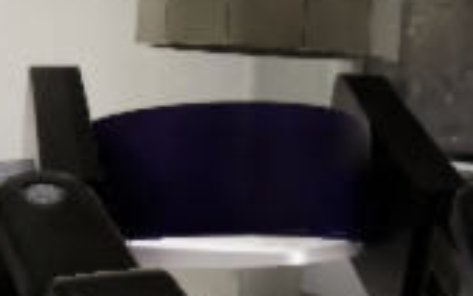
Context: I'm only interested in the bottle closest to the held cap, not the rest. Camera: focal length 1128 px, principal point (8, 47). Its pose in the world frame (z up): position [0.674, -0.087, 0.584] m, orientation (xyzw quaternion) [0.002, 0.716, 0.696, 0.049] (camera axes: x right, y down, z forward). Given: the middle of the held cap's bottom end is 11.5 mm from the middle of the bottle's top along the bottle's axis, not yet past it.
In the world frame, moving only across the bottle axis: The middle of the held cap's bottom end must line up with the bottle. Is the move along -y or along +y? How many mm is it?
Hard to tell from this view: somewhere between 8.0 mm -y and 2.0 mm +y. I'd look again from closer, or from another side.
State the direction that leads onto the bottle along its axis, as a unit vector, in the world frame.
[0.00, 0.00, -1.00]
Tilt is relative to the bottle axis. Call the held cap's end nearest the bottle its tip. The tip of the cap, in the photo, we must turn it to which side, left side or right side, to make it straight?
right
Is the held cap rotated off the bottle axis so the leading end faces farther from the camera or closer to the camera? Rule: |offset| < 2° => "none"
Farther
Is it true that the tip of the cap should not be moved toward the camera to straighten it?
No
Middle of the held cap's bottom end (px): (216, 132)
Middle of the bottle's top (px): (263, 52)
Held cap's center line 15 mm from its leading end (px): (220, 239)
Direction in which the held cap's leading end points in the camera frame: [0.02, -0.96, 0.29]
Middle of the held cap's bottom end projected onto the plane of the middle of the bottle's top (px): (221, 50)
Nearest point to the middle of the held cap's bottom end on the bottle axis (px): (258, 135)
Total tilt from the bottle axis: 15°
